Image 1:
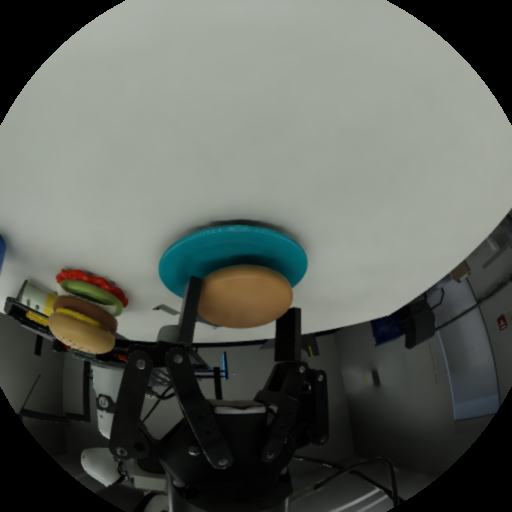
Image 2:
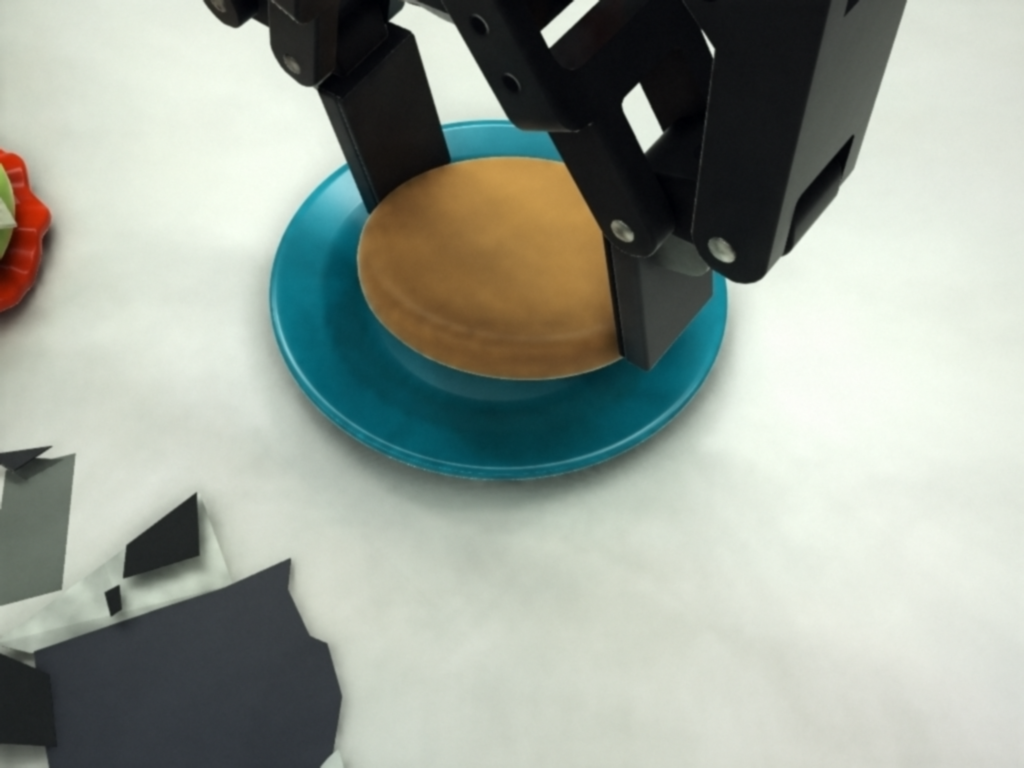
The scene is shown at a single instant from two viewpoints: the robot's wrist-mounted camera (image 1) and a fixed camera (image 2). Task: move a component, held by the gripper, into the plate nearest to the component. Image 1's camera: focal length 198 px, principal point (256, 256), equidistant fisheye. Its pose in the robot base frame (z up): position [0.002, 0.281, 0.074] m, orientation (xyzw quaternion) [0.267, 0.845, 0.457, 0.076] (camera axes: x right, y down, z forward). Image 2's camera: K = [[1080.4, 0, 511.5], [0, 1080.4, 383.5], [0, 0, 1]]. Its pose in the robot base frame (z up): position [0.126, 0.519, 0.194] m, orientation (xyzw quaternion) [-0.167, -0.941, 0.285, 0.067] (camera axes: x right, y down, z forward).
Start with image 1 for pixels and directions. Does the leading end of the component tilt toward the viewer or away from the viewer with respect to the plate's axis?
Away

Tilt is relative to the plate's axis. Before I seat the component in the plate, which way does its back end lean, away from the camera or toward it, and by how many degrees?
Toward the camera, by 11 degrees.

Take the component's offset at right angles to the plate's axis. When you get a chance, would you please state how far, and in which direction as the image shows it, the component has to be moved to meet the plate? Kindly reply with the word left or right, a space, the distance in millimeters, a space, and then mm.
left 5.7 mm

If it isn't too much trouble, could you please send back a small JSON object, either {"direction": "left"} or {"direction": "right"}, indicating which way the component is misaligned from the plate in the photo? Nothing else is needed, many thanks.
{"direction": "right"}

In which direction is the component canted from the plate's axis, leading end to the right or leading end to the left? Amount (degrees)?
Right, 2 deg

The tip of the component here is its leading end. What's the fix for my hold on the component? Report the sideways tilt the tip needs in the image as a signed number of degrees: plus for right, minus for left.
-2°

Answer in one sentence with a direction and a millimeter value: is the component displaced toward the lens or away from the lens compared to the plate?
It is displaced 7.1 mm away from the lens.

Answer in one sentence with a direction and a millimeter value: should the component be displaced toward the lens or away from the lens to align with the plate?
It should be displaced 7.1 mm toward the lens.
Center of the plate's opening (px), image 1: (233, 279)
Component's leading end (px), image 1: (243, 295)
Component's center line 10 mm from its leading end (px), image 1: (244, 308)
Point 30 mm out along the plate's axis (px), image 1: (236, 323)
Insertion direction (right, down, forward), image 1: [-0.12, -0.81, 0.57]
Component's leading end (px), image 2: (517, 277)
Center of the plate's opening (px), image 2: (498, 274)
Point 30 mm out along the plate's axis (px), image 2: (501, 177)
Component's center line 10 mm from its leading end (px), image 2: (520, 239)
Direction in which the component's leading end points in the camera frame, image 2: [-0.05, 0.71, 0.70]
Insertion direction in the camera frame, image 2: [-0.03, 0.56, 0.83]
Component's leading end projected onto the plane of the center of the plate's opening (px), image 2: (516, 304)
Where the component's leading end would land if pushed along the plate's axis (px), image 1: (242, 284)

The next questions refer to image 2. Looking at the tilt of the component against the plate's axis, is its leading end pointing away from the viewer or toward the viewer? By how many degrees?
Toward, 12 deg

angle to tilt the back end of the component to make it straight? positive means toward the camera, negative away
+12°
